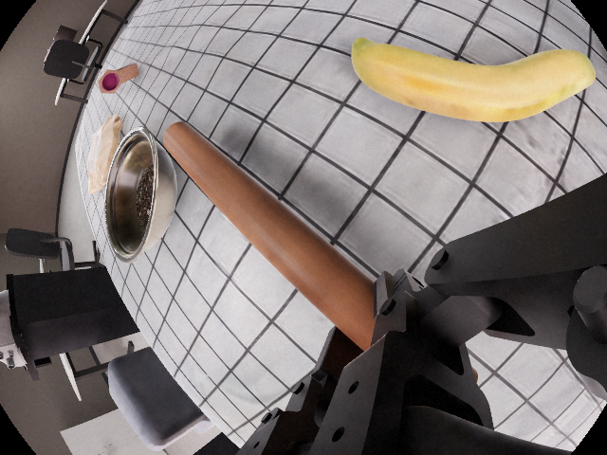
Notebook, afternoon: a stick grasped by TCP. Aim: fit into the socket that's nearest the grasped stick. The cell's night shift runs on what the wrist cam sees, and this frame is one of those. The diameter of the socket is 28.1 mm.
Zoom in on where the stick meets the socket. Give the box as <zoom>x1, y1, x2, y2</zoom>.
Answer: <zoom>60, 10, 290, 240</zoom>
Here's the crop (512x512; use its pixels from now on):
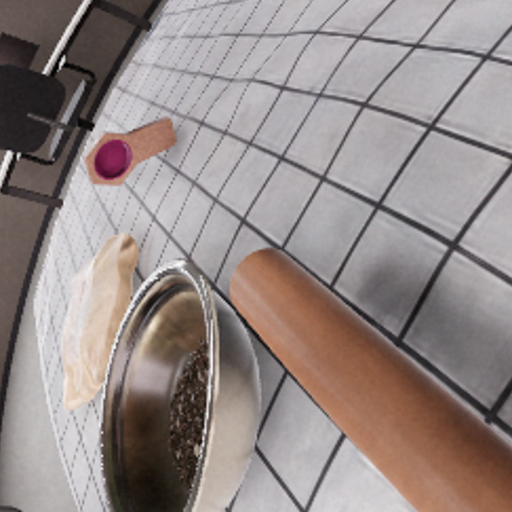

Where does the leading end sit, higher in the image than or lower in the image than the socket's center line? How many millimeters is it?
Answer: lower, 12.7 mm

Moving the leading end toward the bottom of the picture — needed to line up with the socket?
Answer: no
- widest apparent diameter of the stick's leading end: 73 px
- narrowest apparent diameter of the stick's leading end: 57 px

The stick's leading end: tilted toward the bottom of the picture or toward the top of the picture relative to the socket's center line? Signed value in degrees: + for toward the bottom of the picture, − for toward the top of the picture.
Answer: -1.1

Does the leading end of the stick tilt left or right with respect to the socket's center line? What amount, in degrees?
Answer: right, 3.9°

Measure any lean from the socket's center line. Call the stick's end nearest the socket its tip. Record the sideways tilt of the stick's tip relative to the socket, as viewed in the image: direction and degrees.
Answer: Right, 3.9°
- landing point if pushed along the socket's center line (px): (120, 173)

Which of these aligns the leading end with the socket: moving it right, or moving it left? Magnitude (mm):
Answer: left, 0.8 mm

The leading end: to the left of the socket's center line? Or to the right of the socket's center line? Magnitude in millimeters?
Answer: right, 0.8 mm
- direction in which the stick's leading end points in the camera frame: [-0.71, -0.61, 0.36]
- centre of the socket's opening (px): (112, 159)

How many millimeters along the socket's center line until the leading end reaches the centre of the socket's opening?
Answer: Unclear when looking along the axis: roughly 269 to 315 mm. A side view would settle it.
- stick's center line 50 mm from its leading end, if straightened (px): (334, 336)
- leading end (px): (262, 281)
